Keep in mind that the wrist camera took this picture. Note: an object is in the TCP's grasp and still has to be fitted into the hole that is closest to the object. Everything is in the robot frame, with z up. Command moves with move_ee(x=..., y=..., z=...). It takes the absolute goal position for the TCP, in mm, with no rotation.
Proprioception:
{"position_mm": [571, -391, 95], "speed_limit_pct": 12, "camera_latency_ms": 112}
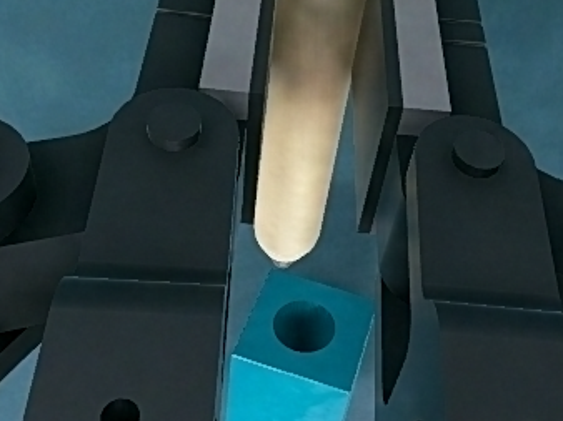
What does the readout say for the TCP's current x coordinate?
571 mm
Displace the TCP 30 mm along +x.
move_ee(x=601, y=-391, z=95)
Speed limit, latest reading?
12%
